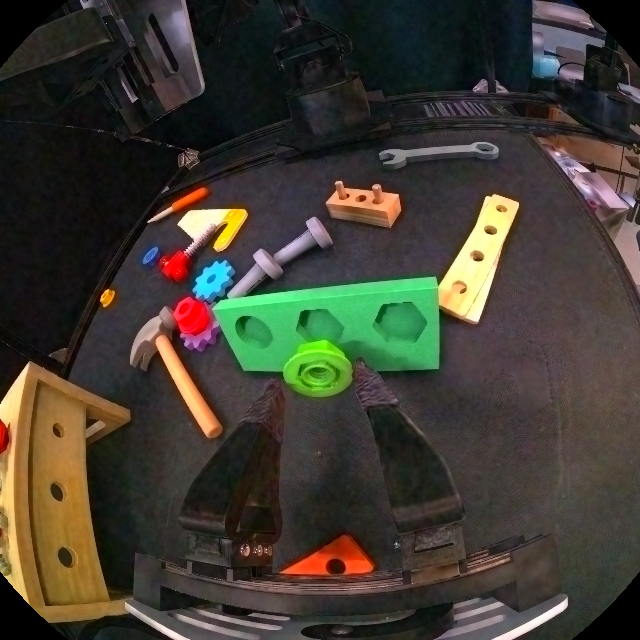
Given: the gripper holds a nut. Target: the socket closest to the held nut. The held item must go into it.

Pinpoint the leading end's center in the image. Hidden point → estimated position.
(318, 358)
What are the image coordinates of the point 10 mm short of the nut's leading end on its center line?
(318, 372)
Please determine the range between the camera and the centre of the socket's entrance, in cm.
17.1 cm
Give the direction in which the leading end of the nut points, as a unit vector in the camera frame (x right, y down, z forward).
[0.01, -0.61, 0.80]
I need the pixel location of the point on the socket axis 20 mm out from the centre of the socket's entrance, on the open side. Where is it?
(310, 350)
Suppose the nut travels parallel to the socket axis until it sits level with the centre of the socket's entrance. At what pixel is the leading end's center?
(331, 326)
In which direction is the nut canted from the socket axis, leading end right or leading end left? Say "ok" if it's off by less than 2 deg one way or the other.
Left
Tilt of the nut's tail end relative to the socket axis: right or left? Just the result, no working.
Right
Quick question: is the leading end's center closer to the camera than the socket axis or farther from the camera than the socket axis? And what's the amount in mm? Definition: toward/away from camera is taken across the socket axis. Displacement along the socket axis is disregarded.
Closer, 5.7 mm
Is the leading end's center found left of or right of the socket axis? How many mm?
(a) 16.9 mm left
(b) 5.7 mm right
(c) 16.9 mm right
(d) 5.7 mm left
b
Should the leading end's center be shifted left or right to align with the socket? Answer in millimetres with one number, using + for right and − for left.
-5.7
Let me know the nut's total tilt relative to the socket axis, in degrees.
14 deg
